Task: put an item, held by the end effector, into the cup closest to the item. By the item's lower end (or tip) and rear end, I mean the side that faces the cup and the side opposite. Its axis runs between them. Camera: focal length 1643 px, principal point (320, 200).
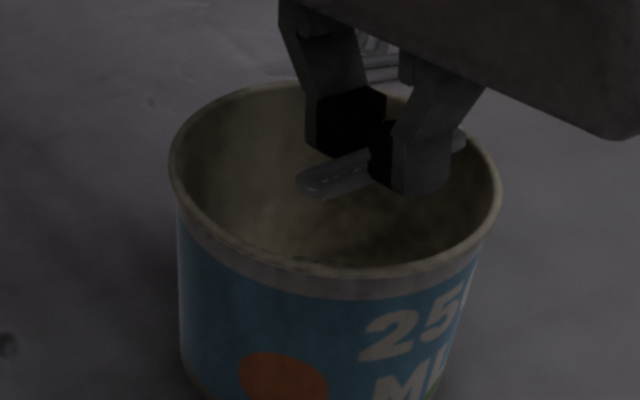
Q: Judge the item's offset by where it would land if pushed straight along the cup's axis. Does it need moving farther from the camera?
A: Yes.

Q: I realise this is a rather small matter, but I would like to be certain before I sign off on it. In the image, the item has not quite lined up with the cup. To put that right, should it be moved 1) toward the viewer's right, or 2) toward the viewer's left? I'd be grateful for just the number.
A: 2

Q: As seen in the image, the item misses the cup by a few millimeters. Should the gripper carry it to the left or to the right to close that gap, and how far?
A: To the left, 12.8 mm

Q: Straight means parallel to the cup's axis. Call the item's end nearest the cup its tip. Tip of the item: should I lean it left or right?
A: Left.

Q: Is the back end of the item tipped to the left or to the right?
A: left

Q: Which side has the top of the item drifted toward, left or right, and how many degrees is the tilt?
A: Left, 6°

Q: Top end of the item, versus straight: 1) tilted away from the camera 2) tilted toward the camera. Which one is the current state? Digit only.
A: 1
